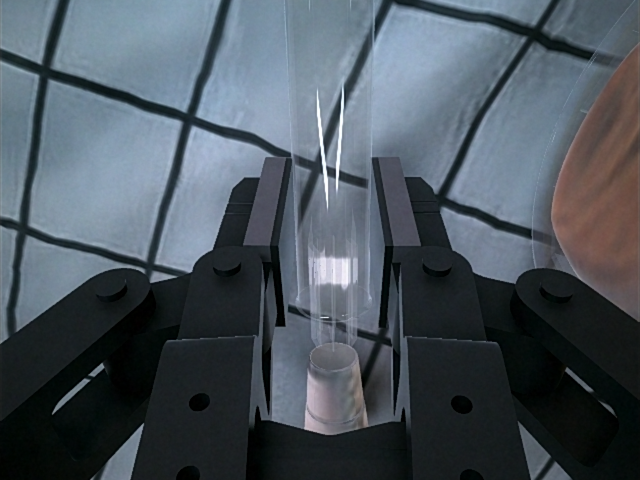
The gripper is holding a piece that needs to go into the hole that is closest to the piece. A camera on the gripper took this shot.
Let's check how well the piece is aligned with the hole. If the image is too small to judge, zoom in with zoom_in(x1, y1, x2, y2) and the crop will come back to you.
zoom_in(190, 190, 420, 420)
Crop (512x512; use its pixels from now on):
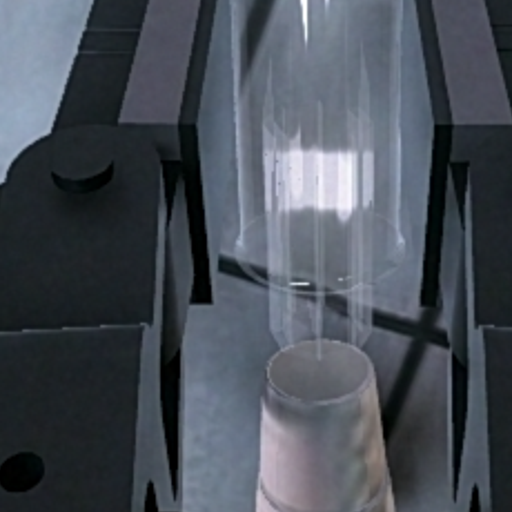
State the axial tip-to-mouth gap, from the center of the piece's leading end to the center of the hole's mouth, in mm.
8.5 mm
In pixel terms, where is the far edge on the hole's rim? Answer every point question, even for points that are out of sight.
(317, 340)
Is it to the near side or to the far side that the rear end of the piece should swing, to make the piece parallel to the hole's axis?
Far side
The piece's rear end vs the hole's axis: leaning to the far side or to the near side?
Near side
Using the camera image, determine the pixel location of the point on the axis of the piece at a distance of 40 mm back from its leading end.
(316, 36)
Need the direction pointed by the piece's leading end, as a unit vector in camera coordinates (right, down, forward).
[0.02, 0.91, 0.42]
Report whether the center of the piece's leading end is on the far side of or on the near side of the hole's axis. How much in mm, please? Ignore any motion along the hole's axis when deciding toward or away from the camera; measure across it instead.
Near side, 3.6 mm
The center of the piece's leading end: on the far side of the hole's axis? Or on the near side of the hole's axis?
Near side
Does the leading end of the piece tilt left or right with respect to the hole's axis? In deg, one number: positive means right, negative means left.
-1
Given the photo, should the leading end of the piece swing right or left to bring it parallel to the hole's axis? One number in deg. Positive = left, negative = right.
-1
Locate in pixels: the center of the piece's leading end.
(321, 330)
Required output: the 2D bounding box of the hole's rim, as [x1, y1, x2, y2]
[269, 341, 368, 400]
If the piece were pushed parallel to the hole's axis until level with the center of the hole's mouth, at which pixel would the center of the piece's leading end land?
(323, 385)
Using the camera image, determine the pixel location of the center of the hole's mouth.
(318, 369)
